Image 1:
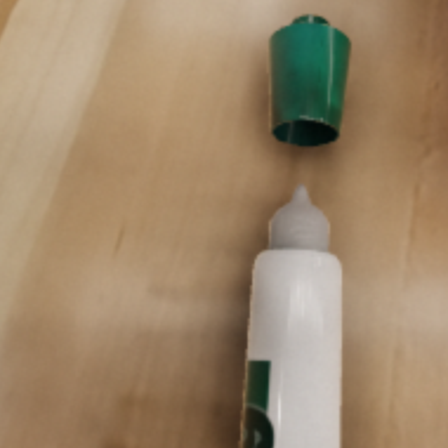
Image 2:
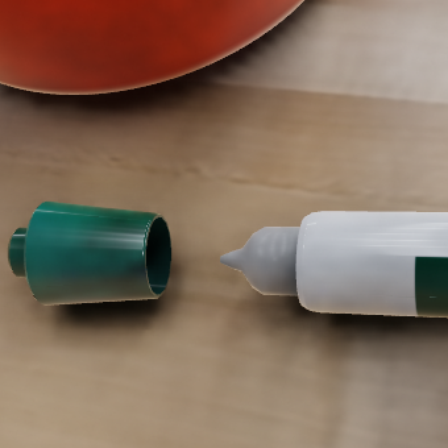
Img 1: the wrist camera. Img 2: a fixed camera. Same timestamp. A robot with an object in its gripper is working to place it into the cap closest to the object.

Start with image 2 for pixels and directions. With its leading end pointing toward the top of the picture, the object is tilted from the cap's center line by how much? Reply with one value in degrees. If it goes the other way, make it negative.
0
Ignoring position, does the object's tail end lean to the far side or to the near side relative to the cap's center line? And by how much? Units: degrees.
0 degrees
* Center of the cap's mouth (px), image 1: (305, 133)
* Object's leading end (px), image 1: (301, 184)
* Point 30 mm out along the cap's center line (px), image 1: (299, 274)
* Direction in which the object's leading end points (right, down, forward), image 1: [0.05, -0.93, 0.36]
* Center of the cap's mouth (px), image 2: (158, 255)
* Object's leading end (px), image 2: (220, 259)
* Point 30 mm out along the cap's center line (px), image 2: (324, 259)
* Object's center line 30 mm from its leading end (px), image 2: (392, 263)
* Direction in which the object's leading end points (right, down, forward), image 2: [-0.96, -0.03, 0.29]
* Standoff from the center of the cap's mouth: 11.6 mm
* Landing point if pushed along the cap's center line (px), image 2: (158, 257)
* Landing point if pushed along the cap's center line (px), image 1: (303, 133)
